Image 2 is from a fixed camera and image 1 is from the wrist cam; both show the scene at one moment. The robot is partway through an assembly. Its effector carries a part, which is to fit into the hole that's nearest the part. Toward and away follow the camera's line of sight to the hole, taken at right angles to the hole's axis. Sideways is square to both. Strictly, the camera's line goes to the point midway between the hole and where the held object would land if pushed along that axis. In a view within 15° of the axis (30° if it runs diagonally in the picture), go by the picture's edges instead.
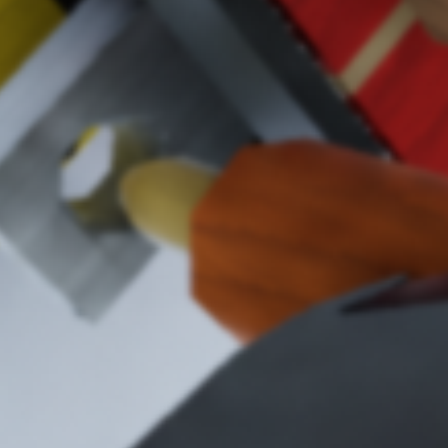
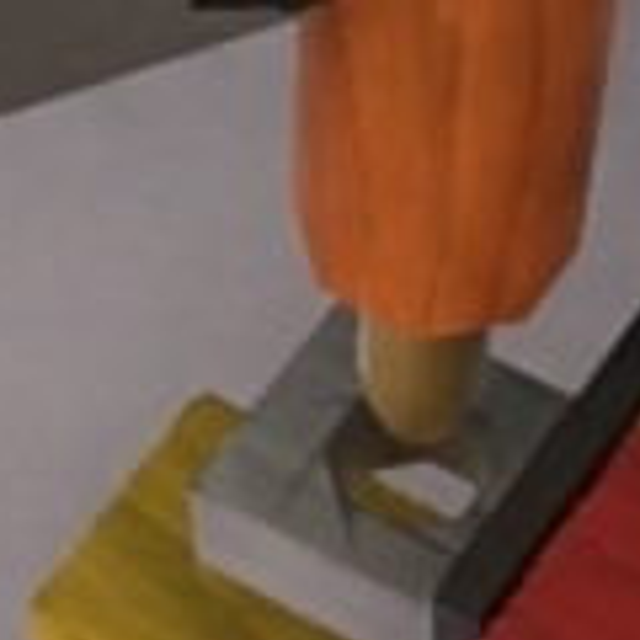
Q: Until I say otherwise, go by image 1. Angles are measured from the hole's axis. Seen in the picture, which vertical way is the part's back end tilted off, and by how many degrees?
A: Up, 4°
